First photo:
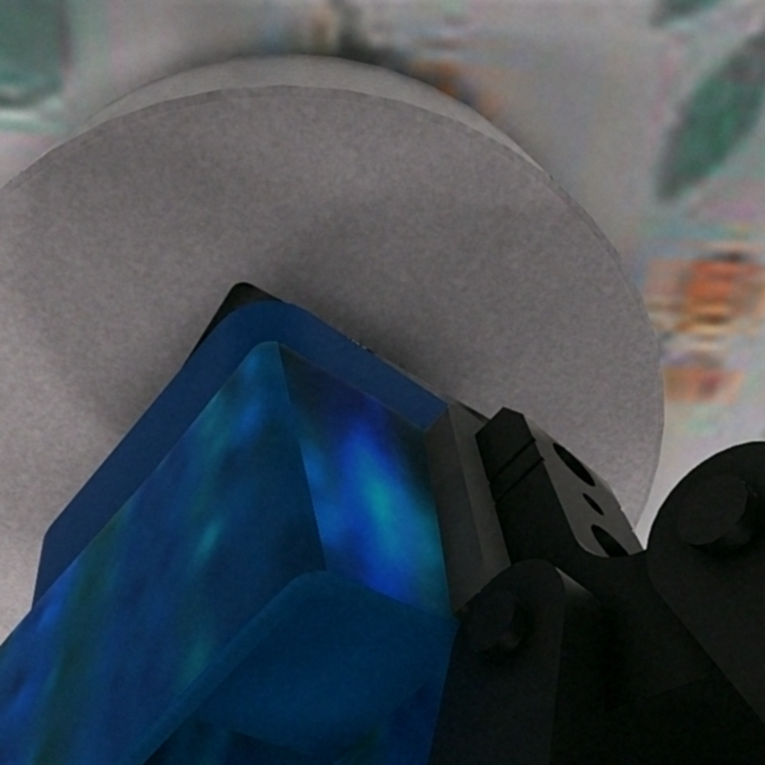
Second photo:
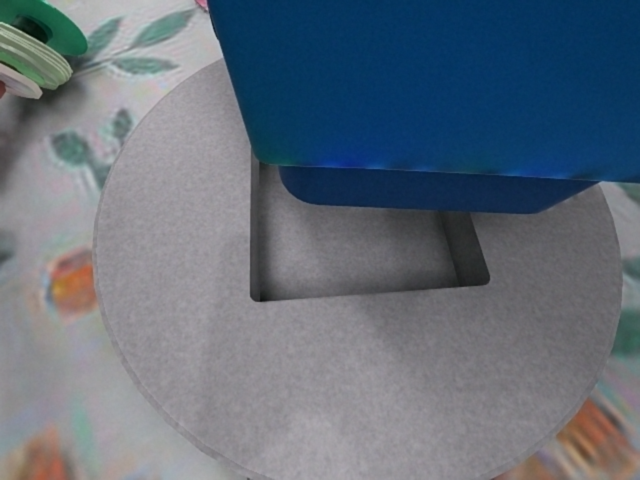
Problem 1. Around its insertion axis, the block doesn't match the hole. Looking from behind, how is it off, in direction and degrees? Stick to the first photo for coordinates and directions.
Clockwise by 7°
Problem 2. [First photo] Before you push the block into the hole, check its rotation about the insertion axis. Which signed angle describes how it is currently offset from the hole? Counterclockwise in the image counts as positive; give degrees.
-7°
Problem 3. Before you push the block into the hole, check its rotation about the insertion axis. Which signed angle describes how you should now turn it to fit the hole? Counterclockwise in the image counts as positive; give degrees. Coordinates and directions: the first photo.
+7°
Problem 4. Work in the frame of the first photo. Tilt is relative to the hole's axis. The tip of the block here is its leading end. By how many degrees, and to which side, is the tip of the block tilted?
8° to the left
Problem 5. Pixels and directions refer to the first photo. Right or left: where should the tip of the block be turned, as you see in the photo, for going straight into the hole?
right
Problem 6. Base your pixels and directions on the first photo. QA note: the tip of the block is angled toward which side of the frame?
Left
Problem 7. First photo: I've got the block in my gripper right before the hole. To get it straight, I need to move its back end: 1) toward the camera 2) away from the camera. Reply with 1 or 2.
1
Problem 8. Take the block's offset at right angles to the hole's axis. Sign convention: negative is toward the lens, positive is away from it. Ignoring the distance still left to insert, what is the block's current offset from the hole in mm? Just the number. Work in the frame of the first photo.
-13.3
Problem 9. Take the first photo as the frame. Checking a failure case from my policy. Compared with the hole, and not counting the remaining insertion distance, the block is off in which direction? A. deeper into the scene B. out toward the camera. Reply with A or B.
B
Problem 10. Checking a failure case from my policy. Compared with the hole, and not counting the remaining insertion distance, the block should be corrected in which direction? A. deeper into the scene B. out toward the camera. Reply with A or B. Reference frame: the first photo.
A
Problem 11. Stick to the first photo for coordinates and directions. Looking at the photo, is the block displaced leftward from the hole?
Yes
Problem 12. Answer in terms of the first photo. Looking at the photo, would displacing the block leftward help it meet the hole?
No
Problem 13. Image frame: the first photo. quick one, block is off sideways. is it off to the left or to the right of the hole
to the left
